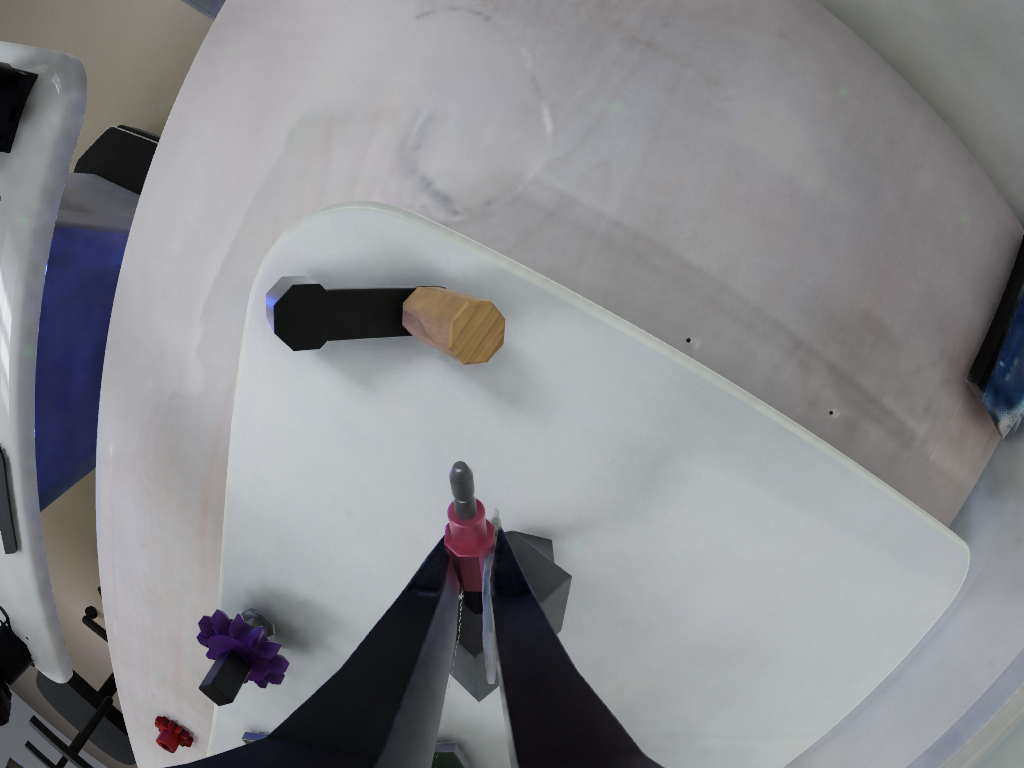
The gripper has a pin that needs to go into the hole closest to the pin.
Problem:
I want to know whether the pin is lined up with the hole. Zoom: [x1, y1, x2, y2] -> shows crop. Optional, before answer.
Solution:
[360, 470, 600, 710]
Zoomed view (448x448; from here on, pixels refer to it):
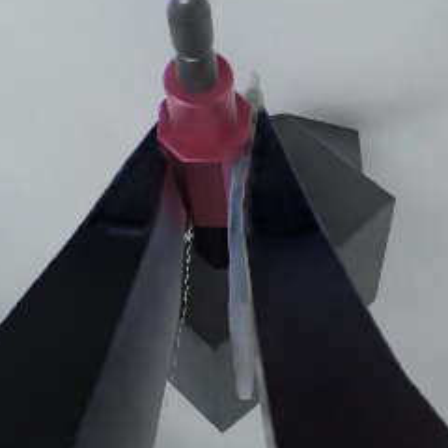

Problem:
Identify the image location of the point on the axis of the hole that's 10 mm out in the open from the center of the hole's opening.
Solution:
(232, 191)

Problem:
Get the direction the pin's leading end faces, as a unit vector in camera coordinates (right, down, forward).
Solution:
[0.00, 0.72, 0.70]

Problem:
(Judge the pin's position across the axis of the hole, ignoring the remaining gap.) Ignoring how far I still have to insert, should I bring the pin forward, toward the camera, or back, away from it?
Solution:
I should bring it back.

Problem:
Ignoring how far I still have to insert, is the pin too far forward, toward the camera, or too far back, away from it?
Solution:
It's too far forward.

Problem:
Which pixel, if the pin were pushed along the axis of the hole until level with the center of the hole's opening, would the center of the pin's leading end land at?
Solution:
(219, 248)

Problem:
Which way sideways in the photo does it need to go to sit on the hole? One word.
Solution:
right

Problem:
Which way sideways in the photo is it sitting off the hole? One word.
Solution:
left

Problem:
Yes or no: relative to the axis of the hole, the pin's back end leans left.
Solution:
Yes

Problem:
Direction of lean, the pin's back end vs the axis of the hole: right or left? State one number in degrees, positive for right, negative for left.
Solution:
-1.6

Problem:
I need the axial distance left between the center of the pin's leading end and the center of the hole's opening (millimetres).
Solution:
14.0

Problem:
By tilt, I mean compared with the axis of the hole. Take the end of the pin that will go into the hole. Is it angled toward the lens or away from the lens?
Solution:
Away from the lens

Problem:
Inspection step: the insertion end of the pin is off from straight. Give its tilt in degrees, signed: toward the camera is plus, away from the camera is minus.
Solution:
-11.2°

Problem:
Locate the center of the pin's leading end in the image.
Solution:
(215, 191)

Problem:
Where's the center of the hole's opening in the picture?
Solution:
(234, 231)

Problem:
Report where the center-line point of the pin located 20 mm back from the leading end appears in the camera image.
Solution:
(203, 117)
